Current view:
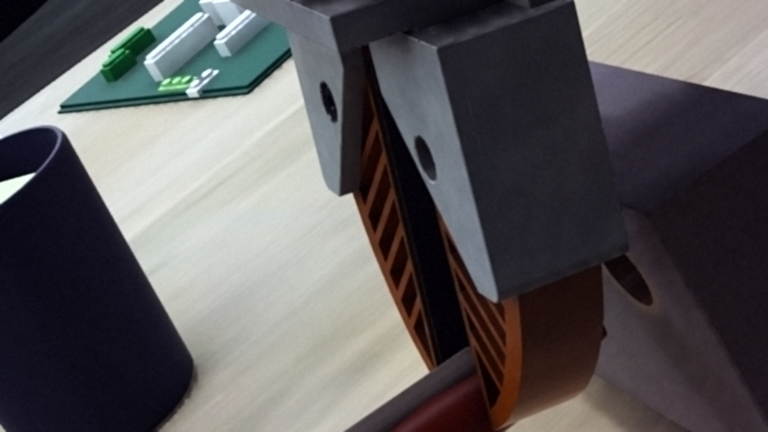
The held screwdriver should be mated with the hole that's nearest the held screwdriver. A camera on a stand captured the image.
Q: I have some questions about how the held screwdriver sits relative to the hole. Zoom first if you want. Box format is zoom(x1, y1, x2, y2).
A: zoom(368, 32, 768, 432)
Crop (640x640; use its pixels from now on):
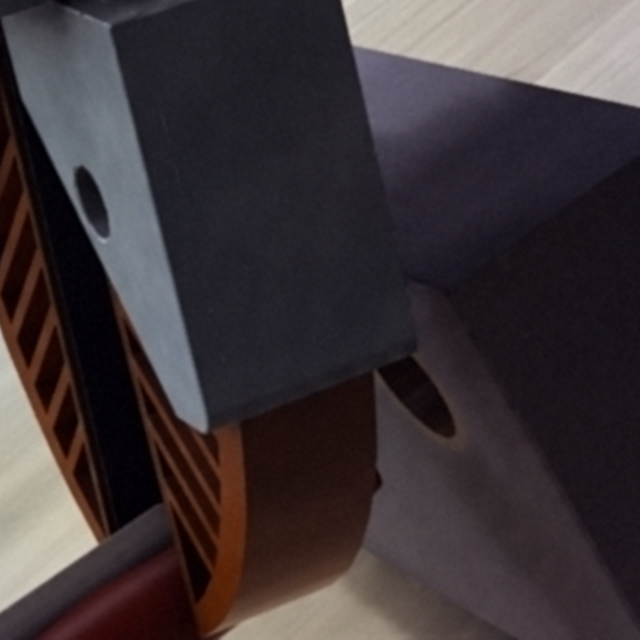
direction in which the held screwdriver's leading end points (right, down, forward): [0.82, -0.55, 0.14]
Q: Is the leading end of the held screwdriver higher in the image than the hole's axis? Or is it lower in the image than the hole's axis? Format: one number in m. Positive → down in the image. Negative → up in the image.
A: 0.0051
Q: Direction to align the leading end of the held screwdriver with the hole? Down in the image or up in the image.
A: up
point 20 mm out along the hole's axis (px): [291, 460]
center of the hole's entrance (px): [406, 379]
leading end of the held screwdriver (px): [365, 453]
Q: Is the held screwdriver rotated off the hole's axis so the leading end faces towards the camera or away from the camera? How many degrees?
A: 1 degree towards
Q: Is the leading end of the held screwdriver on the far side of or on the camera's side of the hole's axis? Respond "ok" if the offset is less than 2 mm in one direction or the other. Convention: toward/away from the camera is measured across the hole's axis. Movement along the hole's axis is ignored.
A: camera's side
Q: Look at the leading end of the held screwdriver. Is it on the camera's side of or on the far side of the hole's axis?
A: camera's side
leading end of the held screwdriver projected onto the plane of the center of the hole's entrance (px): [434, 404]
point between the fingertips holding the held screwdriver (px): [259, 555]
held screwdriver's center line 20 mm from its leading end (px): [246, 534]
